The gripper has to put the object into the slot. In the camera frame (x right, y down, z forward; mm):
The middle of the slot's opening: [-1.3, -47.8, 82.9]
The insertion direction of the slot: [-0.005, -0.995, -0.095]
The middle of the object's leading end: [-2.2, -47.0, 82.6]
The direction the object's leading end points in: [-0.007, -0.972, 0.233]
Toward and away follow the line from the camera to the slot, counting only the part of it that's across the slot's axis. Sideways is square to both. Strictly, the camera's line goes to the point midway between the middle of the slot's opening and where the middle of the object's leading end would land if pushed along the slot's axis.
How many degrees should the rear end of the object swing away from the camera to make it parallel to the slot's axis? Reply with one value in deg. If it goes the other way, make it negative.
18.9

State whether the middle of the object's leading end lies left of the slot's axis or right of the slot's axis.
Left

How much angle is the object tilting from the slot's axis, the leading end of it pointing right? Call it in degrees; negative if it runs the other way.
0.2

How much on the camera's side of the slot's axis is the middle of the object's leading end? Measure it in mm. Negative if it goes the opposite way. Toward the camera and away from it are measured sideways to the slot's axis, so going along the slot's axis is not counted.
0
